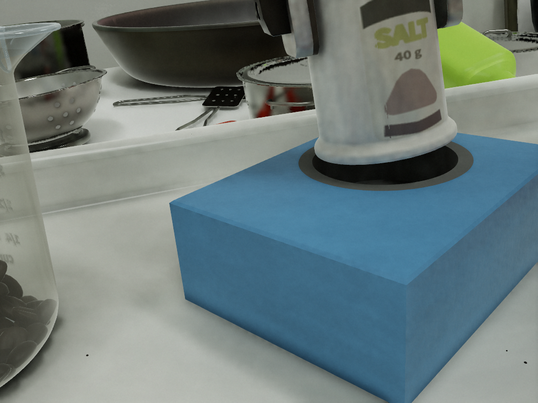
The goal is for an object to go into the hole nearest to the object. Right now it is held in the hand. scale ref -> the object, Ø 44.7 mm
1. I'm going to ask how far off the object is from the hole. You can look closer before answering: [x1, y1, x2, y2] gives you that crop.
[240, 0, 520, 280]
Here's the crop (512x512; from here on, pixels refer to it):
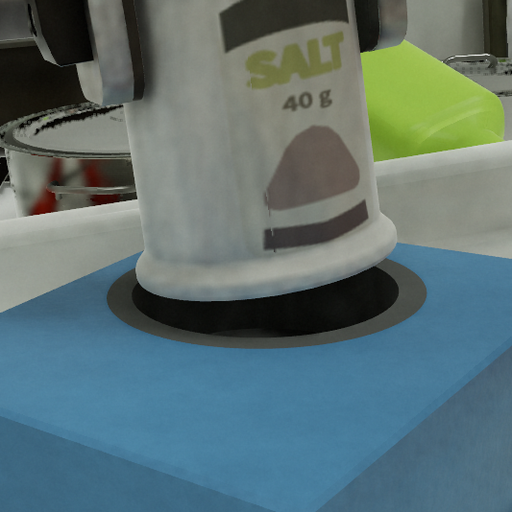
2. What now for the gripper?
Swing the object's top 7.3 degrees right and 2.7 degrees towards the camera, pivoting on its bottom. Move the object 1 mm away from the camera. Then guide it straight in.
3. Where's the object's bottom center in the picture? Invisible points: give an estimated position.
[264, 261]
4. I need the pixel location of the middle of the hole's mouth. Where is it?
[262, 288]
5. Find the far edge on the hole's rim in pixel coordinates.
[262, 249]
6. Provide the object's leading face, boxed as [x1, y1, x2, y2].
[138, 225, 397, 303]
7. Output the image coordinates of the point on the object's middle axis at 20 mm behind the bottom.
[248, 148]
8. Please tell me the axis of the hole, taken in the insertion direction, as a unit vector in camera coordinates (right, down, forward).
[0.08, 0.91, 0.40]
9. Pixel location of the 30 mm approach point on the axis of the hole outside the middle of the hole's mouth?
[261, 118]
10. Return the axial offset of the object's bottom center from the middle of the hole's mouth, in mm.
5
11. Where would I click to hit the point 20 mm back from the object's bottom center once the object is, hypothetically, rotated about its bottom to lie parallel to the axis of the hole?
[263, 147]
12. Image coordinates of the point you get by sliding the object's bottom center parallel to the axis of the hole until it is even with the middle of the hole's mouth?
[264, 289]
